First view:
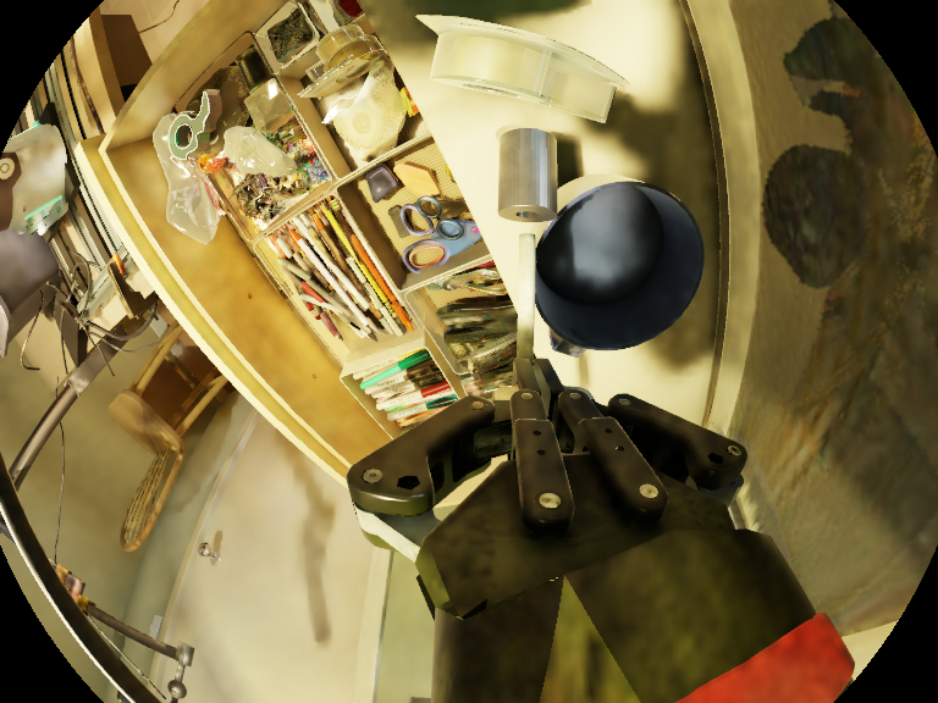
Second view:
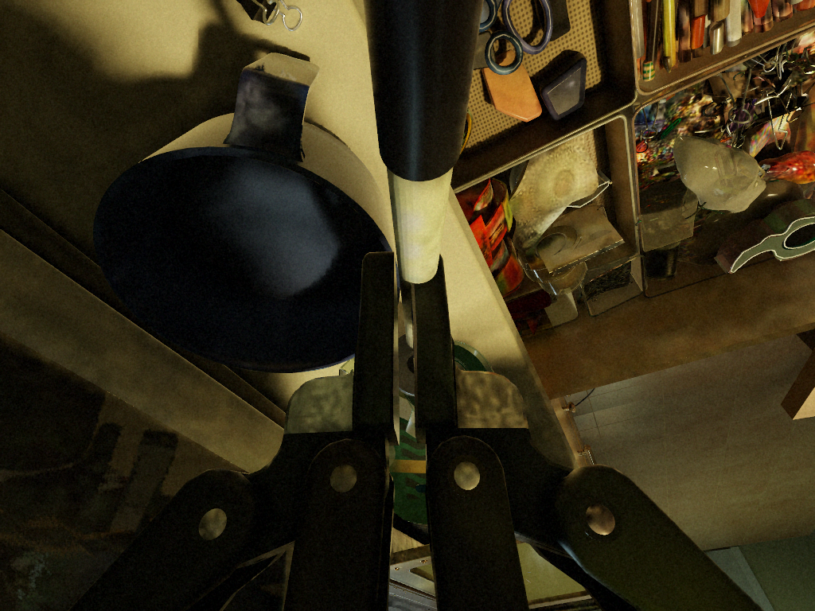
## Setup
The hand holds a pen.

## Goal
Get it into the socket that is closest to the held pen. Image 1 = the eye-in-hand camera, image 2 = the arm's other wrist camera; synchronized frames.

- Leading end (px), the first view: [527, 234]
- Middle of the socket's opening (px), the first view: [527, 214]
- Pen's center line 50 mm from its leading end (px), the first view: [525, 338]
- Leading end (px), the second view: [416, 339]
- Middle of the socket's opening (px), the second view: [419, 362]
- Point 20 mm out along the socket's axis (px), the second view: [421, 357]
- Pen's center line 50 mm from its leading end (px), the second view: [416, 306]
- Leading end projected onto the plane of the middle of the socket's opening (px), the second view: [415, 342]
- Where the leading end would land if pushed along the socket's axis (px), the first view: [527, 219]
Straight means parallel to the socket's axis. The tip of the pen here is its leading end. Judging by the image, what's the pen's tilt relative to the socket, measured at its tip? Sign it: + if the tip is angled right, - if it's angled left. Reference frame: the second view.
2°
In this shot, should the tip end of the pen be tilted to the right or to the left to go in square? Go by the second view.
It should be tilted to the left.
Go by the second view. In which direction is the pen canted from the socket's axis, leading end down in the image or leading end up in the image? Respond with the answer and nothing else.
Down
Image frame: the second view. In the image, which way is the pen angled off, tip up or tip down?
Tip down
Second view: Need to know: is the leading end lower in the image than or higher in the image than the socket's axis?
Higher
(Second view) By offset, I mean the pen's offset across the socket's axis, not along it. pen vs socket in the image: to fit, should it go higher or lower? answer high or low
low
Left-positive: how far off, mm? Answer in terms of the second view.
1.6 mm
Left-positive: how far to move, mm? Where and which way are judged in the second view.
-1.6 mm
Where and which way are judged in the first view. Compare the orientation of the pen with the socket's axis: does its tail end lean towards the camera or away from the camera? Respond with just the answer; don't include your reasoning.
Away
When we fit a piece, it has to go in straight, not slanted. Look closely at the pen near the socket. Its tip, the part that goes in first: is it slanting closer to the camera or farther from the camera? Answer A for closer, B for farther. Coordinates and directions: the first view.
A
